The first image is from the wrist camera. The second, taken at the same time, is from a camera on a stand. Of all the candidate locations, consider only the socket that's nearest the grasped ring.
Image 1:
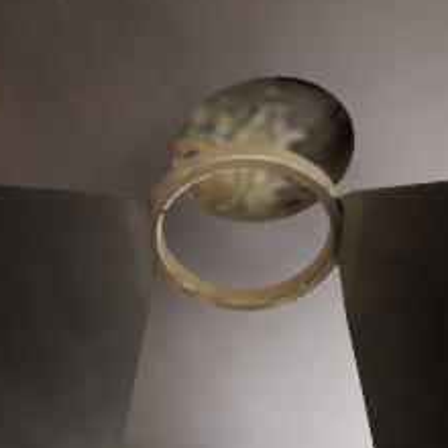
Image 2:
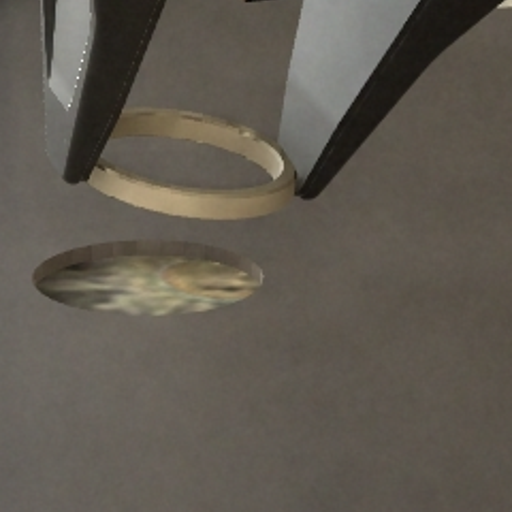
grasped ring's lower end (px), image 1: [245, 228]
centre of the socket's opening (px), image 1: [265, 156]
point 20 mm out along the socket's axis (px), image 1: [290, 242]
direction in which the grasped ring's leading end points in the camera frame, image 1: [0.01, -0.49, 0.87]
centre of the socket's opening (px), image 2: [147, 276]
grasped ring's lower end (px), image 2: [181, 173]
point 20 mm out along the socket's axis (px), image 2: [146, 131]
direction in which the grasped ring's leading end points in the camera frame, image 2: [-0.15, 0.93, 0.33]
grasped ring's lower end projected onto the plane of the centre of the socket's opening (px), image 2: [181, 265]
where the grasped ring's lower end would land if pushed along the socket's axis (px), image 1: [233, 174]

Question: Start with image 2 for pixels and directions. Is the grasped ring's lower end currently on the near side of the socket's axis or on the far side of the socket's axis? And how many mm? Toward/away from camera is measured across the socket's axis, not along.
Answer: 4.3 mm to the far side

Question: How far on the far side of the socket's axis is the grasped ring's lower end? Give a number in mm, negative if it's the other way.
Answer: +4.3

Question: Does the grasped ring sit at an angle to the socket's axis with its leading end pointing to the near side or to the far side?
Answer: far side

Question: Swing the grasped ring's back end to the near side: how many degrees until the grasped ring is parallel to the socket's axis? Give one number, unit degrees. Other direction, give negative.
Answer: -3.8

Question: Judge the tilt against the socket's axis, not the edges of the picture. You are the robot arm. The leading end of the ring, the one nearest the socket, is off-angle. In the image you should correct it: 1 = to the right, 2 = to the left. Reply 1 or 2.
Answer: 1

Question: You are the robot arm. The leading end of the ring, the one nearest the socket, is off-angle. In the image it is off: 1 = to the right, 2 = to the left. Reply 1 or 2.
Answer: 2

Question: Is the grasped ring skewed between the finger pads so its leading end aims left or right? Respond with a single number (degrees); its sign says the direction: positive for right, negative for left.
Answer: 0.0

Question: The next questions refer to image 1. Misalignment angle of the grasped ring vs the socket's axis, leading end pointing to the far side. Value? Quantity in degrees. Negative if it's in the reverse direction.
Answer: +7.3

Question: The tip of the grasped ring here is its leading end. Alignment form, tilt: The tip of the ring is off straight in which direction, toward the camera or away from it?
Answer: The tip is off straight by 7.3° away from the camera.
